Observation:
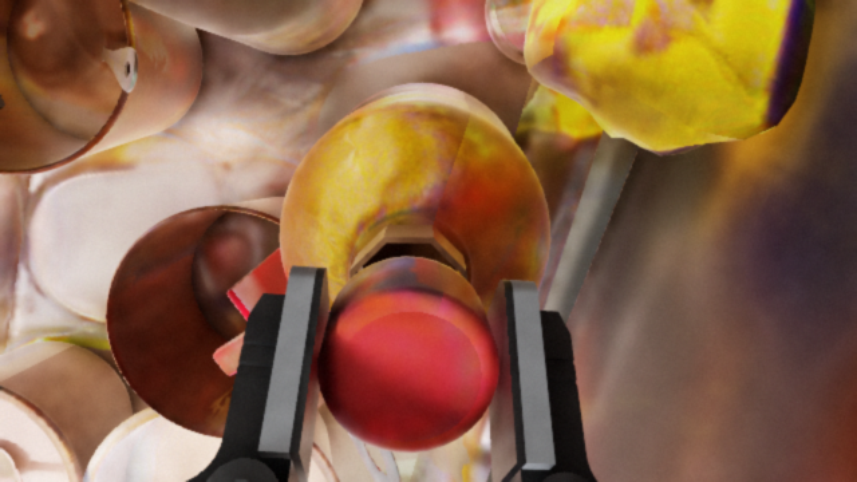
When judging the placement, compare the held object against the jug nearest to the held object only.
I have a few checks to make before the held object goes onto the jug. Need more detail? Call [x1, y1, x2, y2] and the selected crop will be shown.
[280, 180, 550, 450]
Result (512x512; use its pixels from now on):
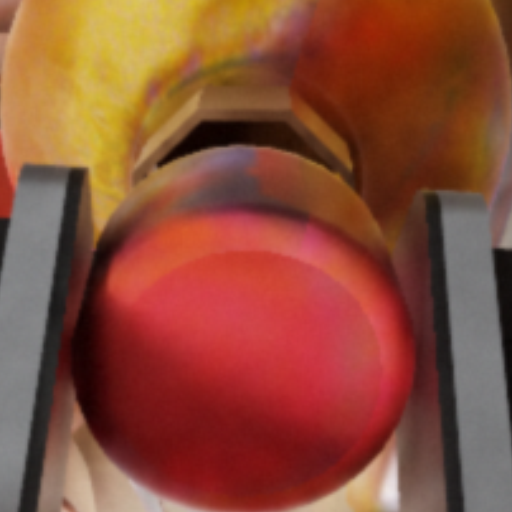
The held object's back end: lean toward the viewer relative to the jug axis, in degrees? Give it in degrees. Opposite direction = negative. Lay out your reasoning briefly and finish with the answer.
If it were straight, the held object would be seen about 20° from end-on
It's seen about 25° from end-on
Its back end leans 25 - 20 = 5° away from the viewer, so its leading end points toward the viewer
So: -5
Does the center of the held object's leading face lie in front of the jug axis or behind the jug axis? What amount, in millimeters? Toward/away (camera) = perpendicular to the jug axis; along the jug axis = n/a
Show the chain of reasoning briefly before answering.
Leading end at (241, 285), jug at (243, 217)
Gap along the axis ≈ 10.8 mm
Pushed straight on, it lands at (243, 255)
Its miss has a component of 37.6 px away from the viewer
Scale that way ≈ 7.47 px/mm
Offset = 37.6 / 7.47 = 5.0 mm
So: behind, 5.0 mm
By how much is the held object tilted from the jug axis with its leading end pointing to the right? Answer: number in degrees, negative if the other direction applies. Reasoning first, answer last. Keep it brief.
Leading end at (241, 285)
20 mm back along its center line: (246, 367)
If it were straight, that would be at (234, 353)
The difference has a component of 13.4 px to the right
At about 9.75 px/mm, that's 13.4 / 9.75 = 1.4 mm
Its back end leans asin(1.4 / 20) = 4° that way, so its leading end points to the left
So: -4
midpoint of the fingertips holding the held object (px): (247, 263)
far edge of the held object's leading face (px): (227, 417)
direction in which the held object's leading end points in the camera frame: [-0.06, -0.29, 0.96]
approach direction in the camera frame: [0.00, -0.21, 0.98]
